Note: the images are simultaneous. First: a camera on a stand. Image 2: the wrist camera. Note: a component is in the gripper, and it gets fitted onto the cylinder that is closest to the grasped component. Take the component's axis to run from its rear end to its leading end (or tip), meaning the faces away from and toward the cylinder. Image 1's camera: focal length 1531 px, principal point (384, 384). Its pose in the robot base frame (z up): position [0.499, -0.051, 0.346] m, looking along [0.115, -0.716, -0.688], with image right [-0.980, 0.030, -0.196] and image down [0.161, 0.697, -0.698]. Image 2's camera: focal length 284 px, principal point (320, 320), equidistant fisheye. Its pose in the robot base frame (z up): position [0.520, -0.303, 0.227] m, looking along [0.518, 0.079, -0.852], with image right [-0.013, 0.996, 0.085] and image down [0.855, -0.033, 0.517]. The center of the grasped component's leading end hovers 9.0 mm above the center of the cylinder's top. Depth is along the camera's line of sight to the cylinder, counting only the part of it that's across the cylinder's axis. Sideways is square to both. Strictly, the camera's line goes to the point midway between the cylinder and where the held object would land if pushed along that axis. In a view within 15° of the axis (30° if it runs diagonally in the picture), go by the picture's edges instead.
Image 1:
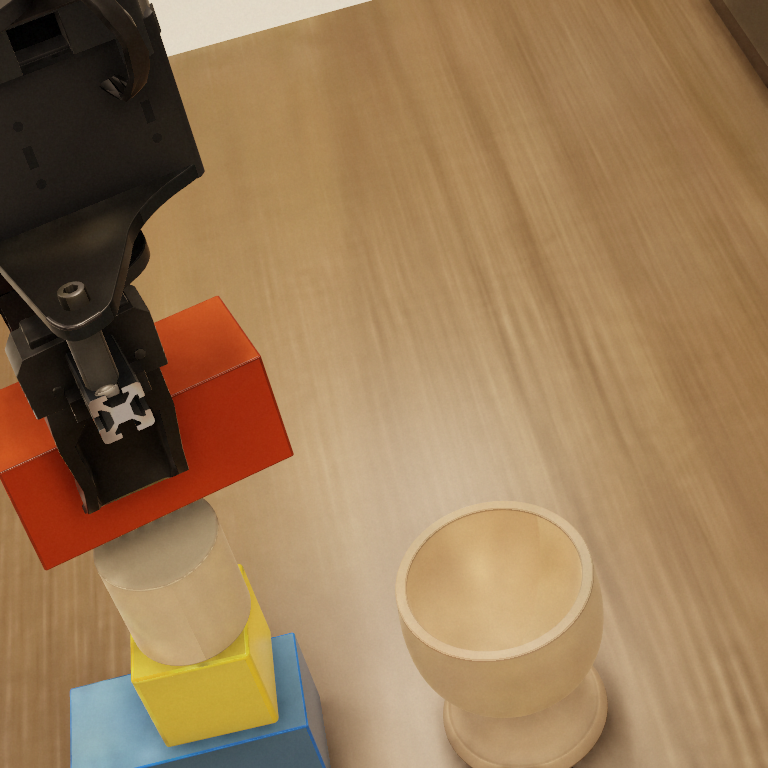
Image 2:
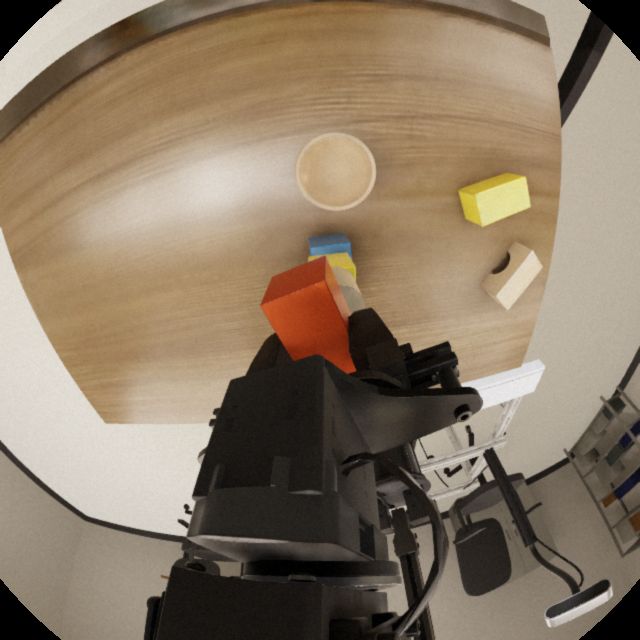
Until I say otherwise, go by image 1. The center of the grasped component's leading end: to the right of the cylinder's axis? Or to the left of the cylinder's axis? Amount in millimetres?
Right, 5.5 mm
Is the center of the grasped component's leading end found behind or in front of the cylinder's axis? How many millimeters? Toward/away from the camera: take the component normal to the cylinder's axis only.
Behind, 9.2 mm
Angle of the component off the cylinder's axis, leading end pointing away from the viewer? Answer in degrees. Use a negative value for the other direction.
-5.3
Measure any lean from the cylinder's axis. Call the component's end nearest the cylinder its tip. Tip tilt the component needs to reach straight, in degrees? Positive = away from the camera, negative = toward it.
+5.3°
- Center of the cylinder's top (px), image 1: (155, 537)
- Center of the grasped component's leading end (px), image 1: (153, 476)
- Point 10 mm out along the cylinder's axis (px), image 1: (141, 509)
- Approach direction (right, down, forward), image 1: [0.20, 0.70, 0.69]
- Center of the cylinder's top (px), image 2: (339, 309)
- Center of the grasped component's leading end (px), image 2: (322, 315)
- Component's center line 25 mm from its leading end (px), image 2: (321, 344)
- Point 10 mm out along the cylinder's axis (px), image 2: (341, 318)
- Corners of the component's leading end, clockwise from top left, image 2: (270, 277), (325, 254), (366, 349), (318, 364)
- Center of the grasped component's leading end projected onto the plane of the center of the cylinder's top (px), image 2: (320, 307)
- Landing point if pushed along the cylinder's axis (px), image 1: (164, 501)
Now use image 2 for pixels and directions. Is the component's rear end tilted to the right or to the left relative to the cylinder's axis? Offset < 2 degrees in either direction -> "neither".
Left
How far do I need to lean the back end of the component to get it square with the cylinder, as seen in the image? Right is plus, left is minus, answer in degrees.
5.5°
